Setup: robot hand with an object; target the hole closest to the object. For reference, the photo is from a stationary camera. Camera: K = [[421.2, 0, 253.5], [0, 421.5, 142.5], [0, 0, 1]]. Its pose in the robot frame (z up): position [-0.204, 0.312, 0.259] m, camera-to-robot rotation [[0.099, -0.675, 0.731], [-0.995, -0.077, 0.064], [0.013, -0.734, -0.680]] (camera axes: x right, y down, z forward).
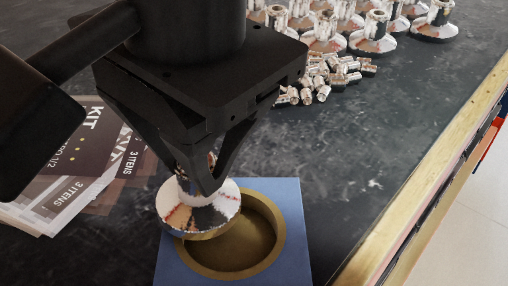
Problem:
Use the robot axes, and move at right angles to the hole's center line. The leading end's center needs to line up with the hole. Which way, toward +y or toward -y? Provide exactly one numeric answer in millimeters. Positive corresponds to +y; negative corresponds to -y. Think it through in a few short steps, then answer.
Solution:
Move to the right ≈ 19.0 mm, along [0.23, -0.97, 0.00]
Move further from the camera ≈ -19.1 mm, along [0.97, 0.23, 0.00]
y: 19.0 × -0.97 + -19.1 × 0.23 = -22.8 mm
=> -22.8

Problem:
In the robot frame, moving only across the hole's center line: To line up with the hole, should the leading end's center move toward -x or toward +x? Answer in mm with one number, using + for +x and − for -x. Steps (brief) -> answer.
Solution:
Move to the right ≈ 19.0 mm, along [0.23, -0.97, 0.00]
Move further from the camera ≈ -19.1 mm, along [0.97, 0.23, 0.00]
x: 19.0 × 0.23 + -19.1 × 0.97 = -14.2 mm
=> -14.2

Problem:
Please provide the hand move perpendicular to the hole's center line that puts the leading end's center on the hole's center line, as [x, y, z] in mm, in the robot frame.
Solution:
[-14.2, -22.9, 0.0]

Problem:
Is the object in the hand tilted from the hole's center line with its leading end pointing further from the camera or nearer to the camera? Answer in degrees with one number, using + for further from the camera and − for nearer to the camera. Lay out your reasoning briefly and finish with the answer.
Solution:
If it were straight, the object would be seen about 39° from end-on
It's seen about 40° from end-on
Its upper end leans 40 - 39 = 1° further from the camera, so its leading end points nearer to the camera
=> -1

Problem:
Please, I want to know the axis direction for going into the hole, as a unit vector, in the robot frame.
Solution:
[0.00, 0.00, -1.00]

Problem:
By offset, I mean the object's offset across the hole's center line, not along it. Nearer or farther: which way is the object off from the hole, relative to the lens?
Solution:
Farther

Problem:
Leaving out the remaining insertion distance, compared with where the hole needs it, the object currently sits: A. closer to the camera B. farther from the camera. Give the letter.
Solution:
B

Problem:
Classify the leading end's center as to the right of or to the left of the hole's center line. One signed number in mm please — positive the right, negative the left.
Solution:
-19.0

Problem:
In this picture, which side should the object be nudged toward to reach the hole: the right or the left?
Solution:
It should be nudged toward the right.
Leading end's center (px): (199, 205)
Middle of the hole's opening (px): (230, 228)
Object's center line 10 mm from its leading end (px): (198, 195)
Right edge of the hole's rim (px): (277, 223)
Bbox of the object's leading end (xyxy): [156, 175, 241, 240]
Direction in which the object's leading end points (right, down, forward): [-0.04, 0.75, 0.66]
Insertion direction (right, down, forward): [-0.01, 0.73, 0.68]
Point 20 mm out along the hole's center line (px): (229, 209)
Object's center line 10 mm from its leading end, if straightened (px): (198, 196)
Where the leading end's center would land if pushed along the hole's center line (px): (199, 208)
